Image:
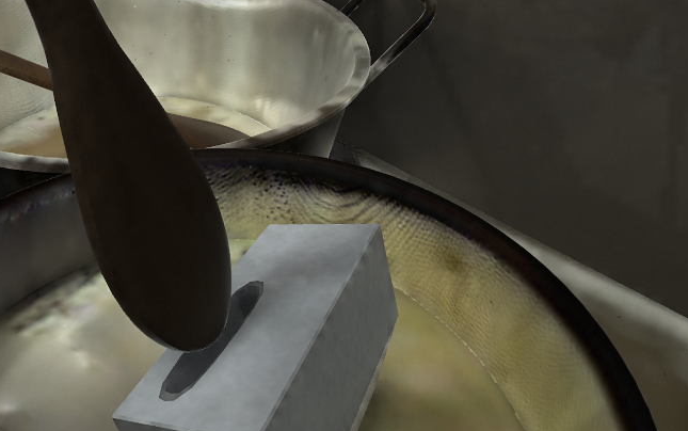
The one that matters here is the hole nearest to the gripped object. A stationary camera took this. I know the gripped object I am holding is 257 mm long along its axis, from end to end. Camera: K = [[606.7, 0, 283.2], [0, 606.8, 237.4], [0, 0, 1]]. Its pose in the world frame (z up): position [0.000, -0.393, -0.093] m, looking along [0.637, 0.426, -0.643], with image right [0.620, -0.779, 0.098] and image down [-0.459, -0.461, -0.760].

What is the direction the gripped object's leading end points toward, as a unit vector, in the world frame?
[0.07, -0.47, -0.88]
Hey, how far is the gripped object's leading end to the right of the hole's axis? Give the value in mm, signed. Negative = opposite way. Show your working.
Leading end at (212, 337), hole at (216, 334)
Gap along the axis ≈ 0.2 mm
Pushed straight in, it lands at (212, 338)
Its miss has a component of 4.9 px left
Scale that way ≈ 4.22 px/mm
Offset = 4.9 / 4.22 = 1.2 mm
=> -1.2
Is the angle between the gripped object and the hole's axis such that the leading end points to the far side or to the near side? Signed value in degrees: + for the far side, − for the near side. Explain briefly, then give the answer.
Leading end at (212, 337)
50 mm back along its center line: (122, 146)
If it were straight, that would be at (137, 145)
The difference has a component of 4.6 px to the far side
At about 1.33 px/mm, that's 4.6 / 1.33 = 3.5 mm
Its rear end leans asin(3.5 / 50) = 4° that way, so its leading end points to the near side
=> -4
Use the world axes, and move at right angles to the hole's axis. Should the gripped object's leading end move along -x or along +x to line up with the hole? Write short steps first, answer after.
Move right ≈ 1.2 mm, along [0.84, -0.48, 0.26]
Move to the far side ≈ 1.0 mm, along [0.54, 0.79, -0.29]
x: 1.2 × 0.84 + 1.0 × 0.54 = 1.5 mm
=> +x
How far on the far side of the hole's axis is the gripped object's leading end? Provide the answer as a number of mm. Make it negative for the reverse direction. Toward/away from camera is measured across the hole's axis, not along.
-1.0
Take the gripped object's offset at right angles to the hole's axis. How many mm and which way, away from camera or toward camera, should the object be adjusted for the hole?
1.0 mm away from the camera.
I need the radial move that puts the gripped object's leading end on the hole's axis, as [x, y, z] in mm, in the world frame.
[1.5, 0.3, 0.0]
